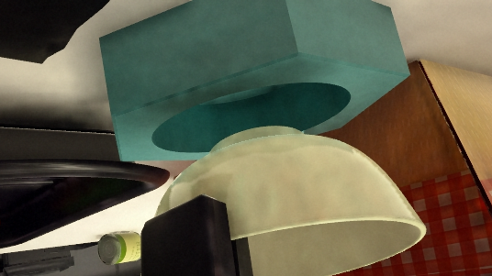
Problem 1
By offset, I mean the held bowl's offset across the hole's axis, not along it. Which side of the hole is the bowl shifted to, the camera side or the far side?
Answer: The camera side, 23 mm.
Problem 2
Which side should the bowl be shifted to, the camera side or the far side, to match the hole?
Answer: The far side, 23 mm.
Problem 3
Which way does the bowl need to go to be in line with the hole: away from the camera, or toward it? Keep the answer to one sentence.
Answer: It needs to go away from the camera.
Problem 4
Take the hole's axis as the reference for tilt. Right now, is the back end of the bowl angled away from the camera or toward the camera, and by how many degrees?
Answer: Toward the camera, 12.5 degrees
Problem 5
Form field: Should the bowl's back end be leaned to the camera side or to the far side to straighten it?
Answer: The back end should be leaned 12.5° to the far side.
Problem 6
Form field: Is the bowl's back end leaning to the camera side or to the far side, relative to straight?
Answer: The back end leans 12.5° to the camera side.
